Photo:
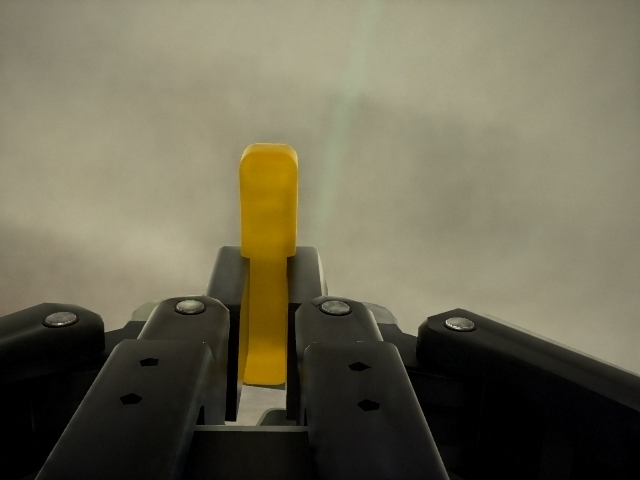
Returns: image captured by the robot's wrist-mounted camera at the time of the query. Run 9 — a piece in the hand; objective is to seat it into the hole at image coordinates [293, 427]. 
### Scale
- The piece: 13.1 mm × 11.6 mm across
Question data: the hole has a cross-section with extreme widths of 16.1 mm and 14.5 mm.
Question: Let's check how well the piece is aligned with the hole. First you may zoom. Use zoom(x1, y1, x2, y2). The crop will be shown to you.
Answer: zoom(10, 110, 370, 470)
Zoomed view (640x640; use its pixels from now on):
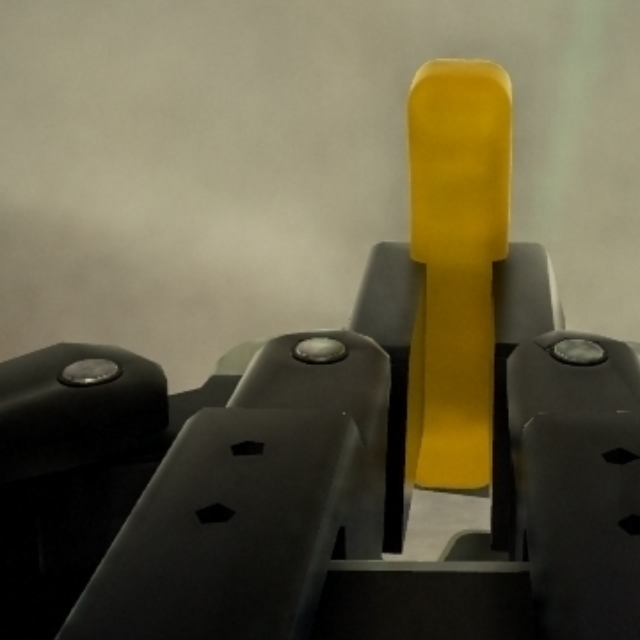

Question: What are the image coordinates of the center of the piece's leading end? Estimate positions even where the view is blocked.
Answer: (454, 470)

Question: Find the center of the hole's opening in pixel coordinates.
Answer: (503, 564)

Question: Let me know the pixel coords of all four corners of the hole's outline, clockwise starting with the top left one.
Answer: (462, 529), (574, 543), (549, 604), (428, 587)

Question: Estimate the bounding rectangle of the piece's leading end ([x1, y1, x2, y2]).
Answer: [409, 443, 496, 498]

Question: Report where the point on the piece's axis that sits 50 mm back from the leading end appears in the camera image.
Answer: (459, 89)

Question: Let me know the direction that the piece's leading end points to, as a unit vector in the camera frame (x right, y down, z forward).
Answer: [-0.04, 0.91, 0.40]

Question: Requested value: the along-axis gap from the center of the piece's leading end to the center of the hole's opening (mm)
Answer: 8.8 mm

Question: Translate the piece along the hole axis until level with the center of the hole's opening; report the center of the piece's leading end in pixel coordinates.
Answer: (452, 535)

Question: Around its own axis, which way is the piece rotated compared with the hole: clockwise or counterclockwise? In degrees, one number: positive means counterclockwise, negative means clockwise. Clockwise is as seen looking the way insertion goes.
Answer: 11

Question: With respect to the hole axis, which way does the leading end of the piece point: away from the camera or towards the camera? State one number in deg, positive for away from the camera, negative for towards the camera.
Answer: 11

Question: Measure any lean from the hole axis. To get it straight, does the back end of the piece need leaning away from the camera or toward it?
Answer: Away from the camera

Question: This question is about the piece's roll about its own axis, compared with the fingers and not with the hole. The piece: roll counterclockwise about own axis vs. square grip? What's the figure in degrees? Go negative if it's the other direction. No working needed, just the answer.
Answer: -3

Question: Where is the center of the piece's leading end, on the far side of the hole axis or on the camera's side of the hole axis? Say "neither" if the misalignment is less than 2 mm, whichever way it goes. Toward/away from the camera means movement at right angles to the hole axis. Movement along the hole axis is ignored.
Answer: Far side

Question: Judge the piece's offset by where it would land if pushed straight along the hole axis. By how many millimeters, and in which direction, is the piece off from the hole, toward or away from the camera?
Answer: 7.7 mm away from the camera

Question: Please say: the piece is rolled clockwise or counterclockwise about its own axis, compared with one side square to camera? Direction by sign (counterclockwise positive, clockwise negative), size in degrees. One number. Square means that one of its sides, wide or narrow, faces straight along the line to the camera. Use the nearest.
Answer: -4

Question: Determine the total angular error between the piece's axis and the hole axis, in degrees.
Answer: 11°
